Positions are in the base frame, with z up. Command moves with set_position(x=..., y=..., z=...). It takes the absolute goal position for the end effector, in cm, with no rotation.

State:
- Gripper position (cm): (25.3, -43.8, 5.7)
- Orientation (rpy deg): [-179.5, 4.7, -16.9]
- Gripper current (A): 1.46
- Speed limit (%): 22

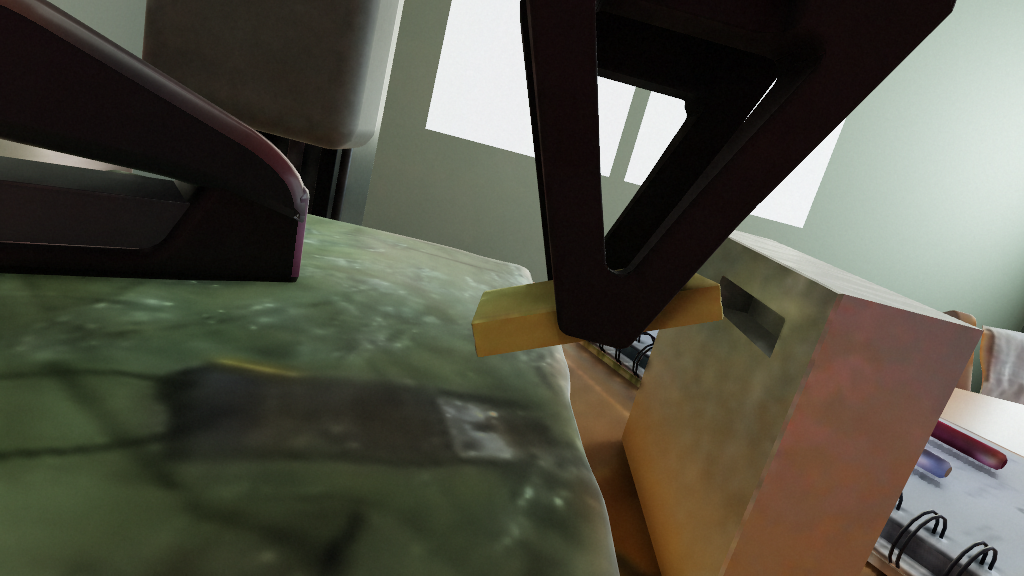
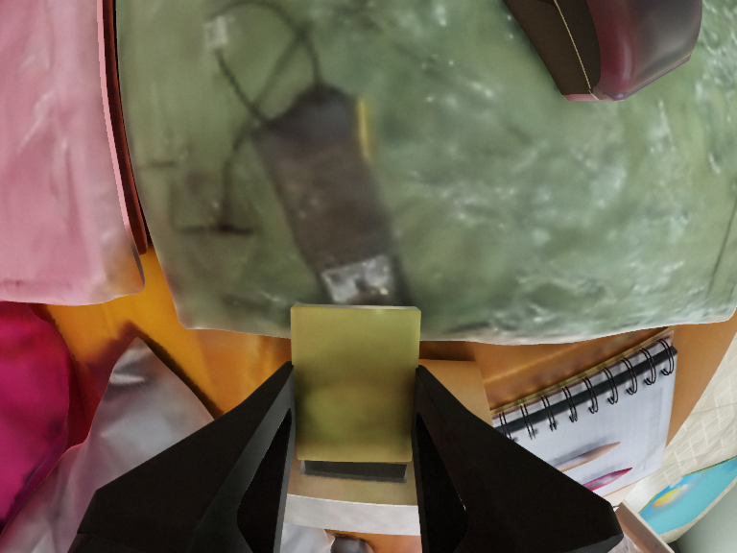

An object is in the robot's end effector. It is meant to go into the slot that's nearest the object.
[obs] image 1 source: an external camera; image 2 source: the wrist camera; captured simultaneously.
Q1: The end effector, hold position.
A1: set_position(x=25.3, y=-43.8, z=5.7)
